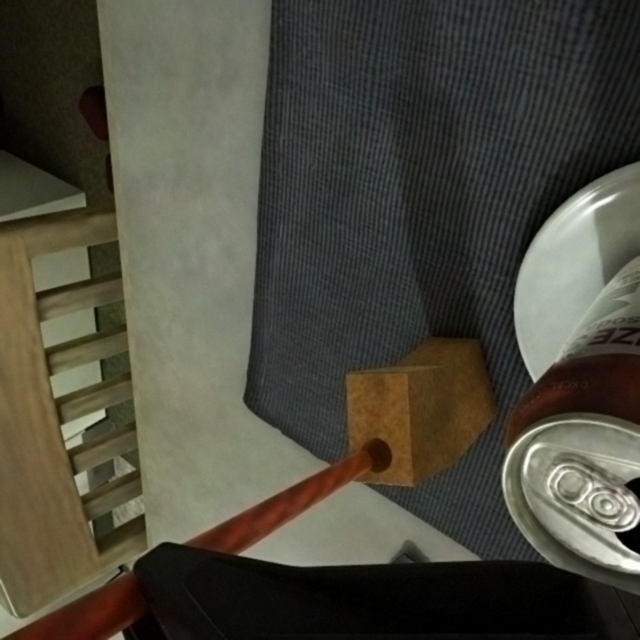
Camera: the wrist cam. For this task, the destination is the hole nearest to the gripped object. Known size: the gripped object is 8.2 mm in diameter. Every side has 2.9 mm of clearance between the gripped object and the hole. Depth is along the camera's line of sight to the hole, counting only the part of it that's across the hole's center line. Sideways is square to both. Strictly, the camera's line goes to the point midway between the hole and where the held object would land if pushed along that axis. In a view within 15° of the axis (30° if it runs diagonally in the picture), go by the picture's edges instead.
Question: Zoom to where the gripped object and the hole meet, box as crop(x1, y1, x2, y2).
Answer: crop(310, 380, 410, 480)
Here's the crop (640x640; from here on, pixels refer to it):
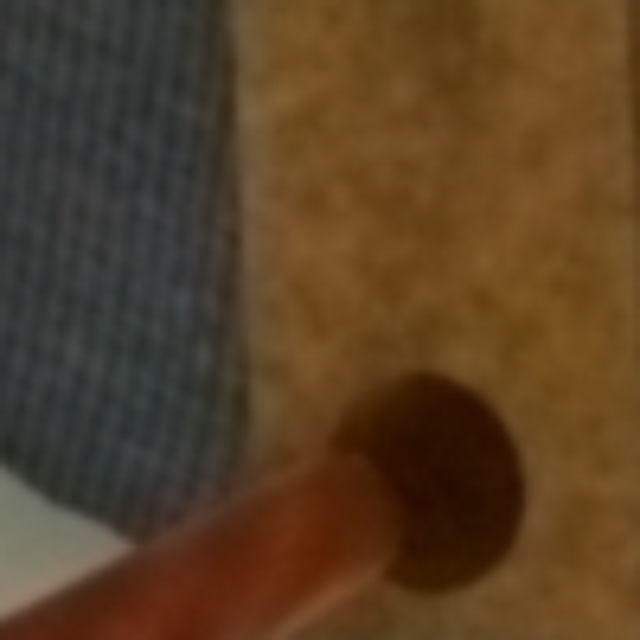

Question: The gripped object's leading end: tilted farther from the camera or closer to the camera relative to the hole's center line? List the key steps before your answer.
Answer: Leading end at x=339, y=518
30 mm back along its center line: x=183, y=609
If it were straight, that would be at x=99, y=614
The difference has a component of 75.7 px closer to the camera
At about 15.36 px/mm, that's 75.7 / 15.36 = 4.9 mm
Its tail end leans asin(4.9 / 30) = 9° that way, so its leading end points farther from the camera
Answer: farther

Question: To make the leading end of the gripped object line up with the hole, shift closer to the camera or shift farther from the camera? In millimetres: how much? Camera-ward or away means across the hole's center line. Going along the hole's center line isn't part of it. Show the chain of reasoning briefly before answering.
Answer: Leading end at x=339, y=518, hole at x=423, y=482
Gap along the axis ≈ 7.9 mm
Pushed straight in, it lands at x=394, y=496
Its miss has a component of 32.5 px farther from the camera
Scale that way ≈ 13.91 px/mm
Offset = 32.5 / 13.91 = 2.3 mm
Answer: closer, 2.3 mm
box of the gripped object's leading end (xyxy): [275, 452, 403, 585]
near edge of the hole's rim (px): x=515, y=445
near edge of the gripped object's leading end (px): x=397, y=495
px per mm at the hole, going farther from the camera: 14.0
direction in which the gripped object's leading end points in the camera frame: [0.35, 0.04, 0.94]
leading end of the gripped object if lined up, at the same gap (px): x=368, y=503
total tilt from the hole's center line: 10°
